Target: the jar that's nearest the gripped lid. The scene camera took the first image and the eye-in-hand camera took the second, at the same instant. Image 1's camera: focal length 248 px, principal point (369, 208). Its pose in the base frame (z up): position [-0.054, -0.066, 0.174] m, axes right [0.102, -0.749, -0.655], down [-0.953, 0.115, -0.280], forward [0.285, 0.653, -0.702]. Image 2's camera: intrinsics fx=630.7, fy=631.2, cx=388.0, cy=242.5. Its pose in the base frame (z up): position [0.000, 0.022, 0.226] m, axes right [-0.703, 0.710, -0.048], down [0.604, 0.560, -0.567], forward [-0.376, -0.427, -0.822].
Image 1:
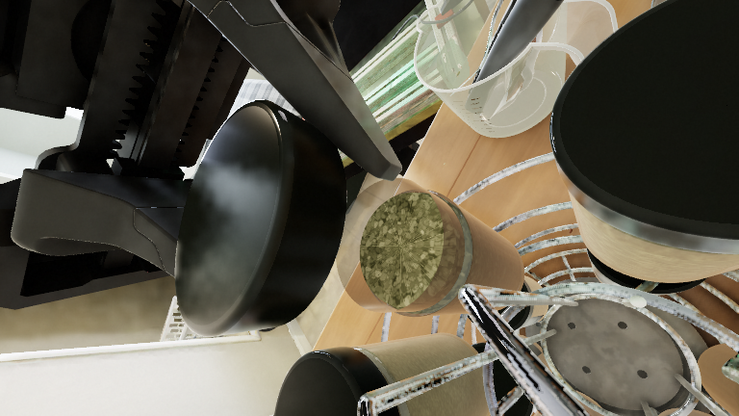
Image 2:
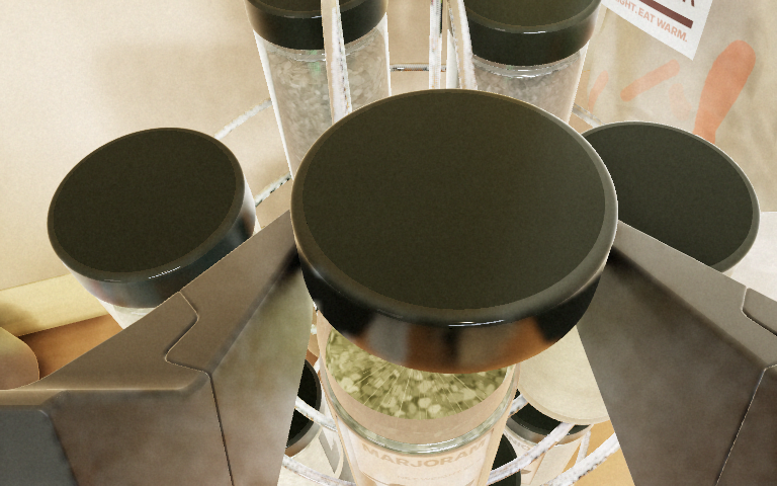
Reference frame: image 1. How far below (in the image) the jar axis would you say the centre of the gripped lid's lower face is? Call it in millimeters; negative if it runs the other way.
+2.2
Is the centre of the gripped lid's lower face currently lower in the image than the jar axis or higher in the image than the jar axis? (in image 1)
lower
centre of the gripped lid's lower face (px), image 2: (447, 242)
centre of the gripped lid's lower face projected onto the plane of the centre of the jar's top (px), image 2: (441, 357)
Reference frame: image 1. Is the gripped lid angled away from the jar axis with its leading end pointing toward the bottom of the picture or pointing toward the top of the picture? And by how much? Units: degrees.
up, 3°
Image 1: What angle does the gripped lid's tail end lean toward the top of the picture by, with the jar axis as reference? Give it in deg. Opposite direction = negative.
-3
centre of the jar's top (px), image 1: (400, 246)
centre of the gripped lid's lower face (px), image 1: (276, 219)
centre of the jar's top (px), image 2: (418, 343)
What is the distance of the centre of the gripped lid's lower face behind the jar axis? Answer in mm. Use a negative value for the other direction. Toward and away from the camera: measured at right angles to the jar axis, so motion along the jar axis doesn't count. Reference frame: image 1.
+5.2
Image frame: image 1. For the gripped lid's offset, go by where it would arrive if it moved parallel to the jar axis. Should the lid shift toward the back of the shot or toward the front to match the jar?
Toward the front
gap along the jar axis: 41.8 mm
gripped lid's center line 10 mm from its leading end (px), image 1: (230, 210)
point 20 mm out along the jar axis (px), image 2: (418, 295)
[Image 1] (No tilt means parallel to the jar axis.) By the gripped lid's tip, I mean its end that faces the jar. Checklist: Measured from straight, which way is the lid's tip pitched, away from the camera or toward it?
The tip is pitched 4° away from the camera.
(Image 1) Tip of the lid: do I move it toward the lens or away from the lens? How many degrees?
Toward the lens, 4°
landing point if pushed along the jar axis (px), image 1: (387, 249)
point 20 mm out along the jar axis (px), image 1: (359, 233)
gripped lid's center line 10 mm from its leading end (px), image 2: (450, 196)
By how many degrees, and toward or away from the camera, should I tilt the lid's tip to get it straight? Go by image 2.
5 degrees, away from the camera.
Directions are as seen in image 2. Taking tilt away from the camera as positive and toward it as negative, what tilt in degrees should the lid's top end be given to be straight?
-5°
